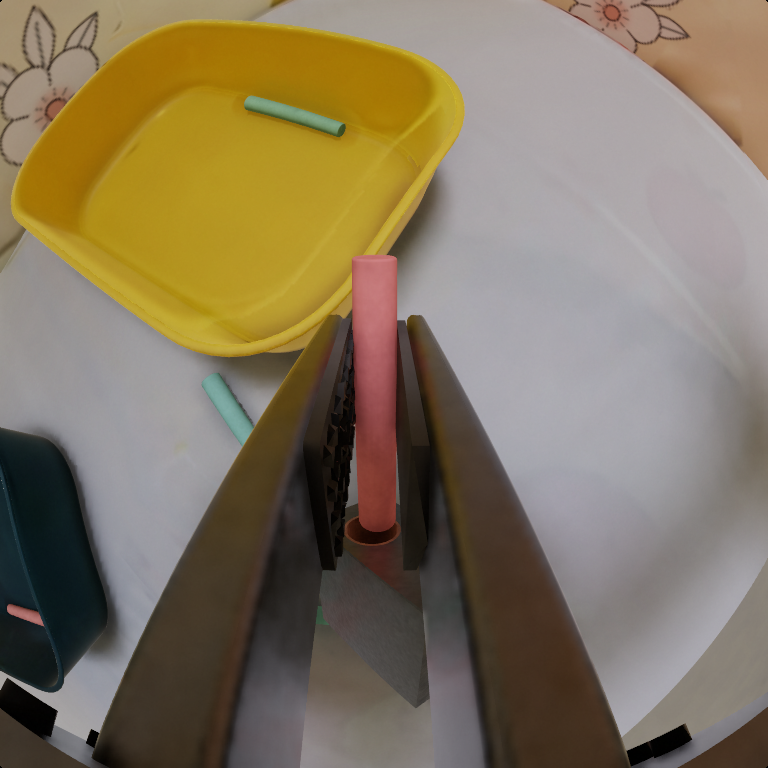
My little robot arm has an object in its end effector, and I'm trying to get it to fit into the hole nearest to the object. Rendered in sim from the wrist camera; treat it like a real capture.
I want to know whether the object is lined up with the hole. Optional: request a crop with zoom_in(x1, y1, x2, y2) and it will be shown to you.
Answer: zoom_in(270, 380, 500, 610)
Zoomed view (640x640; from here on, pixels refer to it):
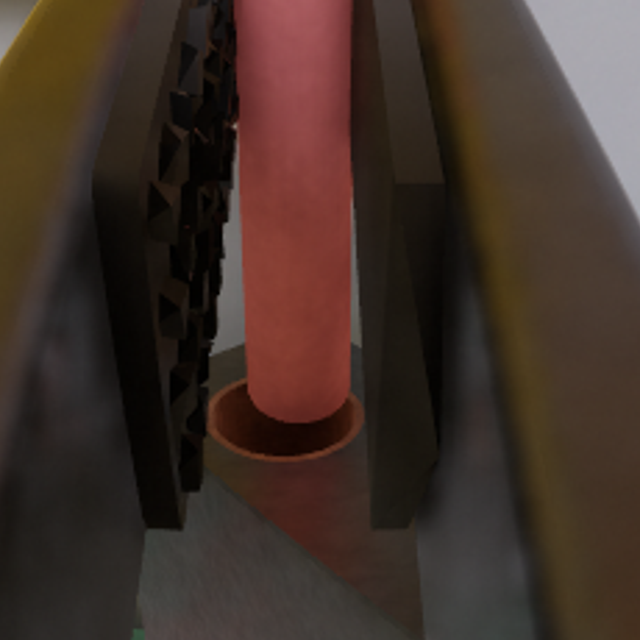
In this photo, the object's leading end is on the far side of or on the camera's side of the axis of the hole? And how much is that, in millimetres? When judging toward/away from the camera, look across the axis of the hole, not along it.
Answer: 0.8 mm to the far side
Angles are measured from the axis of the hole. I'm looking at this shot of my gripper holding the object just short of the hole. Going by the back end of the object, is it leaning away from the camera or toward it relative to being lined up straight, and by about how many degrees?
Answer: Toward the camera, 14°
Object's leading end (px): [298, 387]
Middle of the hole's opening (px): [284, 414]
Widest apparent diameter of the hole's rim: 143 px
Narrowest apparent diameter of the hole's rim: 80 px
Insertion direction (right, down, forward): [0.00, 0.98, 0.22]
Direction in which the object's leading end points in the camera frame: [0.00, 0.90, 0.44]
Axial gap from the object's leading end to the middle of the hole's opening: 2.9 mm
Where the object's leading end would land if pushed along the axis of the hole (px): [298, 410]
